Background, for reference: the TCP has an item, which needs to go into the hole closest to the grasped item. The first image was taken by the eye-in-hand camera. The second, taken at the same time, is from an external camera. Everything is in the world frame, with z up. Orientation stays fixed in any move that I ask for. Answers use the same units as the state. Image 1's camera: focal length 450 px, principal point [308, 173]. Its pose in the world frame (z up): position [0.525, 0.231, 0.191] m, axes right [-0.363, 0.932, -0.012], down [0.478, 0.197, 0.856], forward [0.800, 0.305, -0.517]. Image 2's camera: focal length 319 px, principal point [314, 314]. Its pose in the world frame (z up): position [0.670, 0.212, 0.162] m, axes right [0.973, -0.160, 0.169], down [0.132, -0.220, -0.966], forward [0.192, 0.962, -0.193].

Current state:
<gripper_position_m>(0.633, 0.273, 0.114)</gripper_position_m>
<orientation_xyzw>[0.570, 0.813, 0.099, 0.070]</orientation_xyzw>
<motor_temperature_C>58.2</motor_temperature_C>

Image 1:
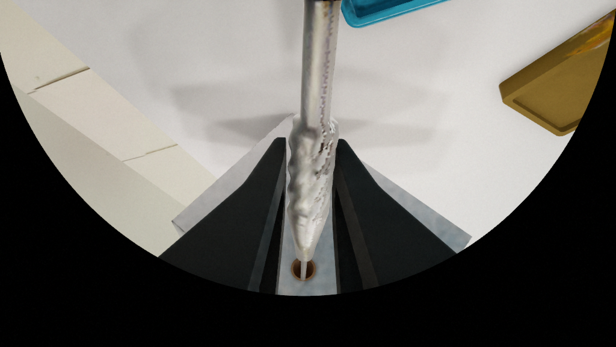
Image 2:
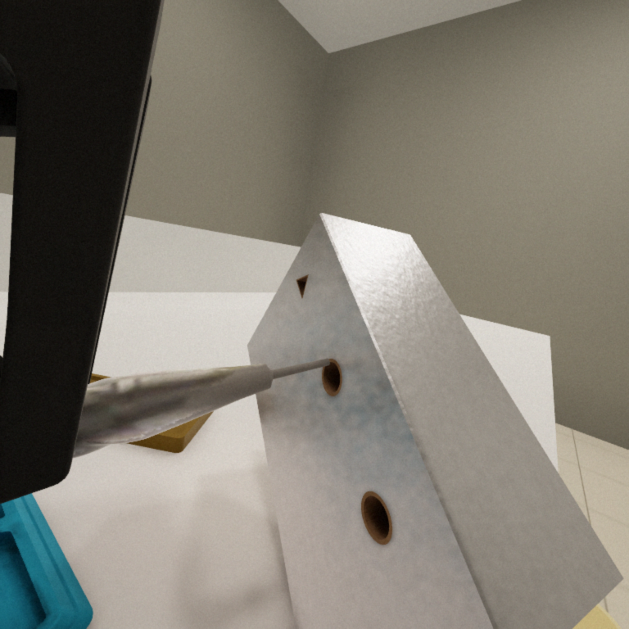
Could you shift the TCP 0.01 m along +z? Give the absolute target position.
(0.633, 0.273, 0.124)
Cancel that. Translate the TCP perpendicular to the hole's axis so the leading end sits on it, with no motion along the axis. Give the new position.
(0.633, 0.273, 0.109)
